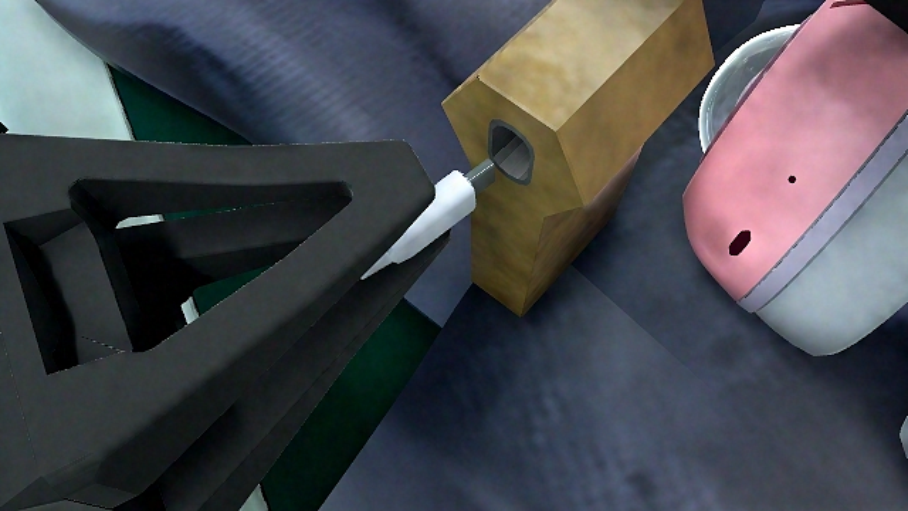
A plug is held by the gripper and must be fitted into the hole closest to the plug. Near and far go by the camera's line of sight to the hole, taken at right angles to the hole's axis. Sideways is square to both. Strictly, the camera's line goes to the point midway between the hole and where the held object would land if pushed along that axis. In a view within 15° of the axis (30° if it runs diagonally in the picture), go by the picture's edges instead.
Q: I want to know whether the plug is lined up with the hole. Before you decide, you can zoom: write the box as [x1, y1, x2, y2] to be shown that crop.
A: [370, 90, 570, 290]
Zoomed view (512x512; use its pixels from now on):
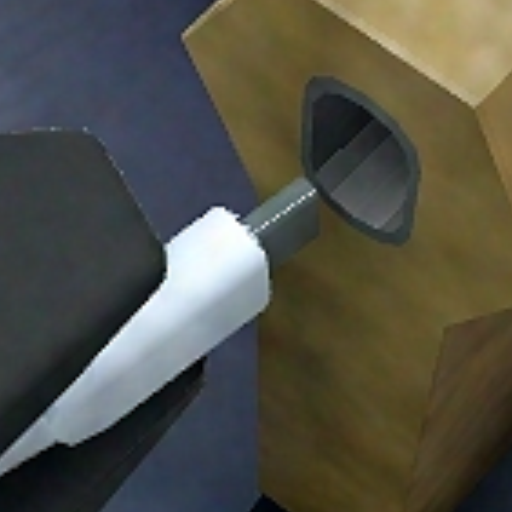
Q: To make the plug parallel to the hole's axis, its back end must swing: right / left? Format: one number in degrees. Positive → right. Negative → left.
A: +8
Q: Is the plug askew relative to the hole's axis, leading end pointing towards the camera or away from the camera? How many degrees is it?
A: 8° towards
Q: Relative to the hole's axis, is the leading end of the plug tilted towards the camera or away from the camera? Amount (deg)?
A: 8° towards
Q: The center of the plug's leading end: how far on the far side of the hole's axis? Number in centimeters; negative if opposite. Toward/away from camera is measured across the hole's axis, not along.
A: +0.57
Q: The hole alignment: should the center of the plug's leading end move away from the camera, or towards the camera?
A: towards
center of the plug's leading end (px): (309, 207)
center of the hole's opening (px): (358, 164)
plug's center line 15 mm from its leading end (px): (162, 317)
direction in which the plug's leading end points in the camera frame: [0.78, -0.60, 0.19]
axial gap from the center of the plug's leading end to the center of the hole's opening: 0.29 cm
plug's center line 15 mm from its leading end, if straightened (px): (185, 331)
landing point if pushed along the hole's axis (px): (332, 184)
